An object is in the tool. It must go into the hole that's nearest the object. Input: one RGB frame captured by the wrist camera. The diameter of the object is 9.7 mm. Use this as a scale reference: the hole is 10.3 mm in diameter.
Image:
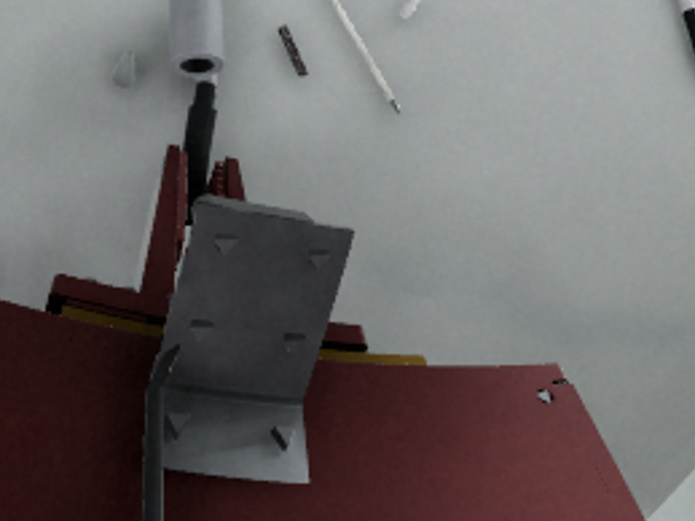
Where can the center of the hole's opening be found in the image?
(197, 65)

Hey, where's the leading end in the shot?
(206, 85)

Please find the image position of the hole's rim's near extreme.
(196, 59)

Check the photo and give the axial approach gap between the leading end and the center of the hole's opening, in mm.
10.3 mm

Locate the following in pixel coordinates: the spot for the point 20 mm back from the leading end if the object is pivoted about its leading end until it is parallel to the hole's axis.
(208, 140)

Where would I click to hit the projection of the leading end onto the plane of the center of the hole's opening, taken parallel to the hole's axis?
(205, 58)

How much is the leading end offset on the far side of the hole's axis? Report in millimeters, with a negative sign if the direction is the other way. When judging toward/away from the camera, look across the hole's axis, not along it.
-5.2

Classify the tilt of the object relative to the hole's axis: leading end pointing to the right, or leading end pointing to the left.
Right

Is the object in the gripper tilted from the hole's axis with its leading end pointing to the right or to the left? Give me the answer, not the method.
Right

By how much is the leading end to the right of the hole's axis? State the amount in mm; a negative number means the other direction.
2.9

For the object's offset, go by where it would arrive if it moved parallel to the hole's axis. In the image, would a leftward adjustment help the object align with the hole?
Yes
